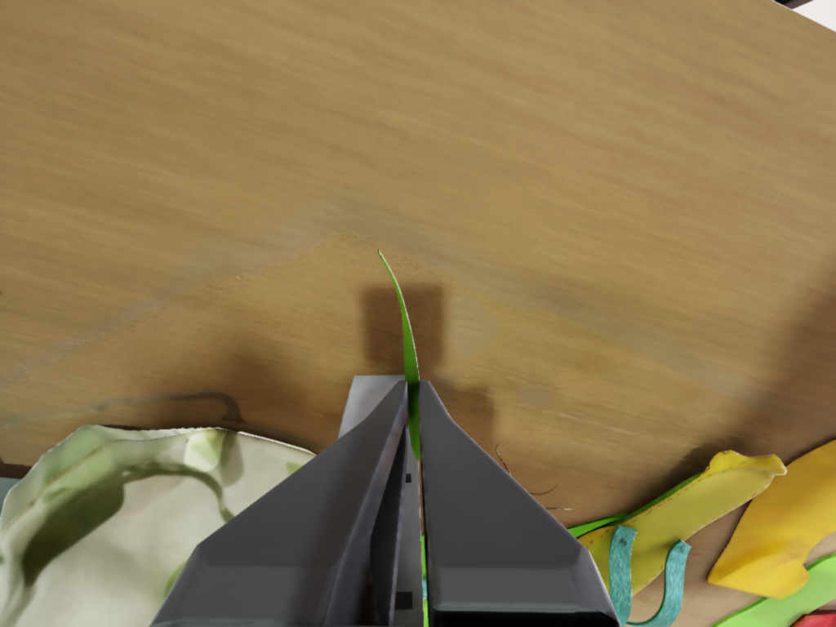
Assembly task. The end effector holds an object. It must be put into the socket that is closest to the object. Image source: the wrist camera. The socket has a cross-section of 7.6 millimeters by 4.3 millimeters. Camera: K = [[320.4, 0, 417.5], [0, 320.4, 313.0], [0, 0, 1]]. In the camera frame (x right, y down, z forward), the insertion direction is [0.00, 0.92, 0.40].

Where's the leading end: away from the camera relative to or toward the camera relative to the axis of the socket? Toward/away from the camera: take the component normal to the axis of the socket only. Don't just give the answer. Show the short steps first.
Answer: Leading end at x=419, y=457, socket at x=401, y=478
Gap along the axis ≈ 12.4 mm
Pushed straight in, it lands at x=419, y=480
Its miss has a component of 2.6 px toward the camera
Scale that way ≈ 2.17 px/mm
Offset = 2.6 / 2.17 = 1.2 mm
Answer: toward
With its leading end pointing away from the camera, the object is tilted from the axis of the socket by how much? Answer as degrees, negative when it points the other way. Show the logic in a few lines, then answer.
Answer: If it were straight, the object would be seen about 42° from end-on
It's seen about 42° from end-on
Its back end leans 42 - 42 = 0°
Answer: 0
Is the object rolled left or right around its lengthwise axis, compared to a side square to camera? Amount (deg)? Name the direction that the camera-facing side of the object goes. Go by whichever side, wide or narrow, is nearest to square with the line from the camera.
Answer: left, 5°
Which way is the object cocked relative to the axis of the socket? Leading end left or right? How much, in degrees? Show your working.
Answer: Leading end at x=419, y=457
50 mm back along its center line: x=406, y=345
If it were straight, that would be at x=420, y=344
The difference has a component of 14.0 px left
At about 3.09 px/mm, that's 14.0 / 3.09 = 4.5 mm
Its back end leans asin(4.5 / 50) = 5° that way, so its leading end points right
Answer: right, 5°
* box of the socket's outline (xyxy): [392, 473, 411, 483]
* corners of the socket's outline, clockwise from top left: x=392, y=474, x=411, y=473, x=411, y=482, x=392, y=483
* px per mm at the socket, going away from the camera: 2.2
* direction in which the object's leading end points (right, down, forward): [0.09, 0.91, 0.41]
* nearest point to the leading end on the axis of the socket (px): x=401, y=455
